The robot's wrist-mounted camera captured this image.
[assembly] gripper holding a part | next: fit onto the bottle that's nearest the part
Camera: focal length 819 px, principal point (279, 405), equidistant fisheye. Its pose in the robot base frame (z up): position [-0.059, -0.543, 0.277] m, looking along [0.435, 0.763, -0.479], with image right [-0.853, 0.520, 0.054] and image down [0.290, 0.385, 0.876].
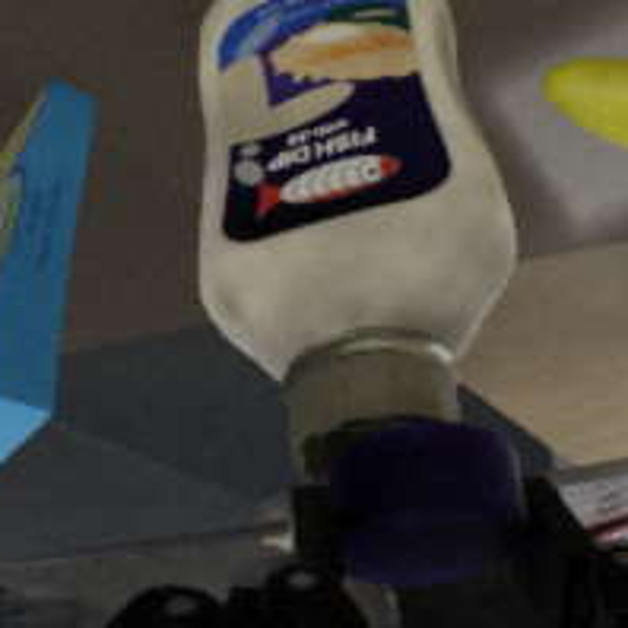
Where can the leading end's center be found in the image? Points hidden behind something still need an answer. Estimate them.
(418, 472)
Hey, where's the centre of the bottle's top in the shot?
(379, 455)
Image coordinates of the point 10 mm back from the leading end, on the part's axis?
(424, 516)
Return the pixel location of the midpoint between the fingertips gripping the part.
(416, 521)
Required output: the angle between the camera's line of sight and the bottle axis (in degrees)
66
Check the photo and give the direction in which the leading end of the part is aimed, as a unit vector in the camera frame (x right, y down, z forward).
[-0.04, -0.85, 0.53]
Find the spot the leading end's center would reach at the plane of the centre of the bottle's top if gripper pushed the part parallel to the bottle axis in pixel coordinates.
(415, 451)
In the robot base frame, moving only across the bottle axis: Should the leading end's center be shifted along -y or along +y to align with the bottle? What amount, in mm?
2.9 mm -y
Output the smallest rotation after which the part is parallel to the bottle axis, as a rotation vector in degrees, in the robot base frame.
[-4, 1, 0]
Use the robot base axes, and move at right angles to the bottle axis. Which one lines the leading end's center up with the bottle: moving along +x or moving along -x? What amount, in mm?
7.0 mm +x
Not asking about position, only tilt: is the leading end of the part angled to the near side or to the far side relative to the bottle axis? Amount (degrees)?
4° to the far side
